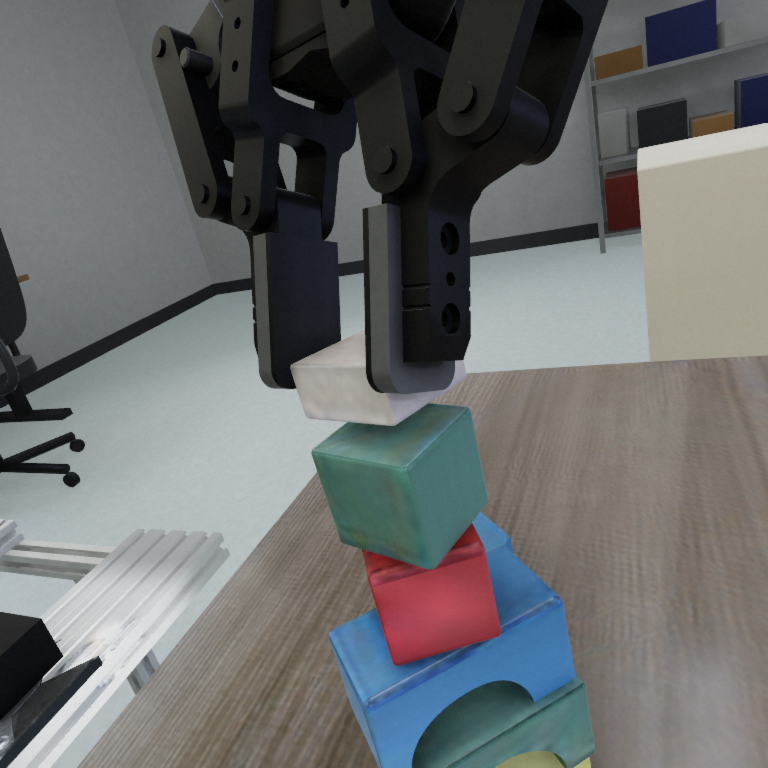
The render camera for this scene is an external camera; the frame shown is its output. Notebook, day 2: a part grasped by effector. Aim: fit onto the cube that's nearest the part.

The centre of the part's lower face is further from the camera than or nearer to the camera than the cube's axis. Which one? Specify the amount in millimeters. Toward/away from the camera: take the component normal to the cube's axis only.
6 mm further
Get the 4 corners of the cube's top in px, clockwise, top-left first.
(305, 450), (377, 395), (473, 404), (406, 468)
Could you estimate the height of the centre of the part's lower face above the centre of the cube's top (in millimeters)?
5
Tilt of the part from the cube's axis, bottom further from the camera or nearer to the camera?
nearer
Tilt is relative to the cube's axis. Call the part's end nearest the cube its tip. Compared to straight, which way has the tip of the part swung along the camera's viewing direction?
Toward the camera
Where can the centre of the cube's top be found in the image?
(390, 427)
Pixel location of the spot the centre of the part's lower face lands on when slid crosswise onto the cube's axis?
(385, 408)
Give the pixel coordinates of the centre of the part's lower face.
(386, 399)
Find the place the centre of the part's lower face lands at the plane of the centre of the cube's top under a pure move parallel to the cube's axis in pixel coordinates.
(391, 417)
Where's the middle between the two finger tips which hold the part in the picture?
(352, 359)
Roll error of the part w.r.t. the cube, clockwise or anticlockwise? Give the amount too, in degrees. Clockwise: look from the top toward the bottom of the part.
3° clockwise
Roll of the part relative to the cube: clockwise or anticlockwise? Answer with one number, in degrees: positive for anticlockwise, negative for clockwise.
-3
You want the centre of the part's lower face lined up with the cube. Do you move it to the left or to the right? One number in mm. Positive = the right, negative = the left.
-1
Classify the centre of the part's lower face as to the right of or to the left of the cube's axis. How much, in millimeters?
1 mm right
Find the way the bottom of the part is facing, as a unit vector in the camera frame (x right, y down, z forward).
[0.25, 0.93, 0.29]
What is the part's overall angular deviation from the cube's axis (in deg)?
5
